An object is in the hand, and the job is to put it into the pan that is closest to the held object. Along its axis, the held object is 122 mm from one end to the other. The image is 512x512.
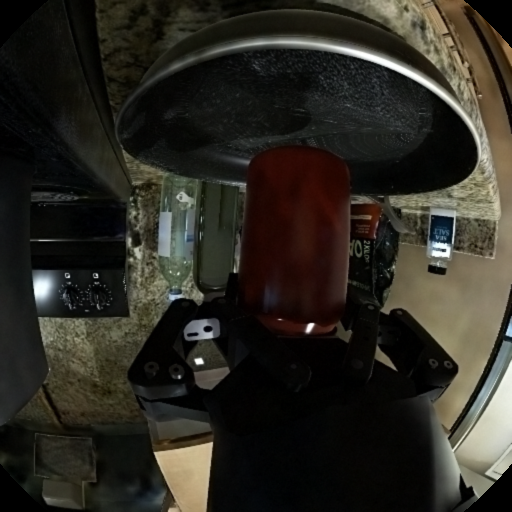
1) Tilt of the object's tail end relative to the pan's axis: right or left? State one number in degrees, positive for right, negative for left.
1.4
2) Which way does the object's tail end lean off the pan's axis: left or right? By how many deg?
Right, 1.4°
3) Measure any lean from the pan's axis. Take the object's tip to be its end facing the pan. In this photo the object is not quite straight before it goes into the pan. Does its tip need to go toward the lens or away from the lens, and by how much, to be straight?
Toward the lens, 10.6°
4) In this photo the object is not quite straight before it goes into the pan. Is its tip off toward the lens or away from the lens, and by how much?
Away from the lens, 10.6°
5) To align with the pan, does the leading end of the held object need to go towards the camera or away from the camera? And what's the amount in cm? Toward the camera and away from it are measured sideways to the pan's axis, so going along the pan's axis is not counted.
Unclear from this view: probably between 1.6 cm away and 3.0 cm away. A closer look or another angle would help.
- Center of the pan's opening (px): (297, 166)
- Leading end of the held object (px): (298, 167)
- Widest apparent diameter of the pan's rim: 357 px
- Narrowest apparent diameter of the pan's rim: 142 px
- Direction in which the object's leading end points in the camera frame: [0.08, -1.00, 0.05]
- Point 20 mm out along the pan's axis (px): (295, 190)
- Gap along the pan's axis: 0.7 cm
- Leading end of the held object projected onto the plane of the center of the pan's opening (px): (299, 159)
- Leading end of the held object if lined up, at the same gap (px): (296, 174)
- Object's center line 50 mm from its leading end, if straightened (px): (293, 236)
